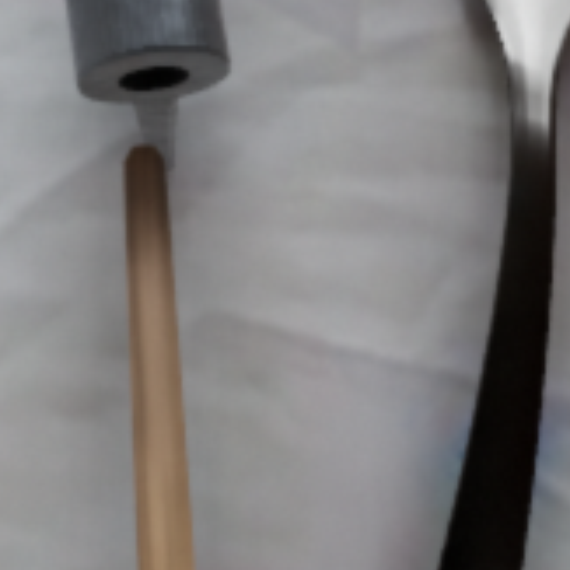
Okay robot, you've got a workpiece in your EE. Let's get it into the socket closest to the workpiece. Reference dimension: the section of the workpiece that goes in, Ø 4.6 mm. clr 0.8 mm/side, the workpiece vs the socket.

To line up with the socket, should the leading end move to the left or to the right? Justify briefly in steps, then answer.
Leading end at [143, 148], socket at [154, 78]
Gap along the axis ≈ 5.2 mm
Pushed straight in, it lands at [136, 97]
Its miss has a component of 19.9 px to the left
Scale that way ≈ 11.14 px/mm
Offset = 19.9 / 11.14 = 1.8 mm
Final answer: Right
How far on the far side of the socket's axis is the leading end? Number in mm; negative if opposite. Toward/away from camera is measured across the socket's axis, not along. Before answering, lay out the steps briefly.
Leading end at [143, 148], socket at [154, 78]
Gap along the axis ≈ 5.2 mm
Pushed straight in, it lands at [136, 97]
Its miss has a component of 15.8 px further from the camera
Scale that way ≈ 3.45 px/mm
Offset = 15.8 / 3.45 = 4.6 mm
Final answer: 4.6
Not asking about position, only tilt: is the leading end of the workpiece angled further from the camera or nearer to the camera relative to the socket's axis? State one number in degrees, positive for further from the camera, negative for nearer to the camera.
0
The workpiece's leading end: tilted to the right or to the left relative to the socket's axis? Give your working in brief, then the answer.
Leading end at [143, 148]
30 mm back along its center line: [161, 466]
If it were straight, that would be at [187, 464]
The difference has a component of 26.1 px to the left
At about 10.95 px/mm, that's 26.1 / 10.95 = 2.4 mm
Its back end leans asin(2.4 / 30) = 5° that way, so its leading end points to the right
Final answer: Right
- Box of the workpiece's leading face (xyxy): [122, 142, 165, 153]
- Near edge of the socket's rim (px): [152, 66]
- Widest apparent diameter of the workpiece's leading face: 43 px
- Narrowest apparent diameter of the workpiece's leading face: 11 px
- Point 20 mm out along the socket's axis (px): [184, 292]
